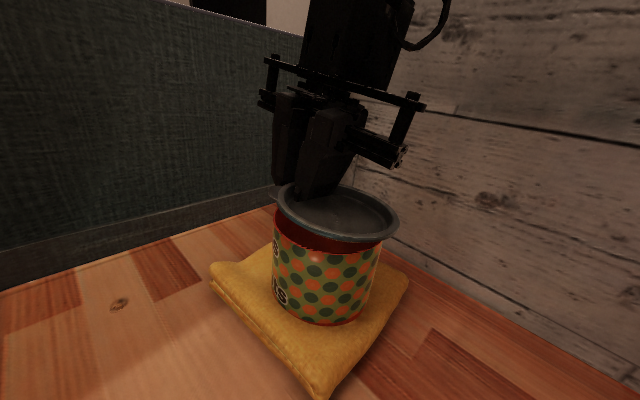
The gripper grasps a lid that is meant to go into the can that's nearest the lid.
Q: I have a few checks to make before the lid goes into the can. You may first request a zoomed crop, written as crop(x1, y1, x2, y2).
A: crop(210, 100, 440, 330)
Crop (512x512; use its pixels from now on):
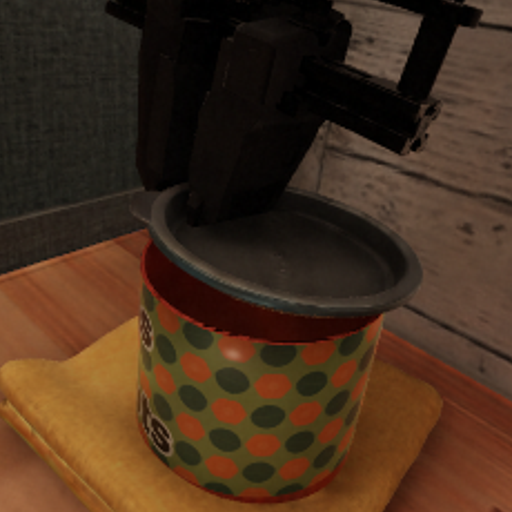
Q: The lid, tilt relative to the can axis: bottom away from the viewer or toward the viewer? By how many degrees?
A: 3° toward
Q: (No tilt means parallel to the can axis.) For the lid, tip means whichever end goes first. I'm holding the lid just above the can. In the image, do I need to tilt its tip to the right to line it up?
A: Yes
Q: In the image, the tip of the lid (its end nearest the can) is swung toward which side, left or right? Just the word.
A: left
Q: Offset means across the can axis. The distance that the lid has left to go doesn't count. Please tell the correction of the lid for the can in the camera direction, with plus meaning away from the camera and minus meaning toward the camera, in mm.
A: +4 mm
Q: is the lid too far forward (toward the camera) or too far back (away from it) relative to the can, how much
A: too far forward, 4 mm
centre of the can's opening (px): (265, 263)
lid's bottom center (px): (279, 254)
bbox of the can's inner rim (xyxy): [146, 211, 385, 339]
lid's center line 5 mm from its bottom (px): (284, 236)
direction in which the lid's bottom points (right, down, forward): [-0.20, 0.90, 0.40]
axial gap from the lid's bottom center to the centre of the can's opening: 6 mm
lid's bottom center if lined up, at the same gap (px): (268, 244)
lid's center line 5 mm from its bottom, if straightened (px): (282, 236)
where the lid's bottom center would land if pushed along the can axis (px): (276, 274)
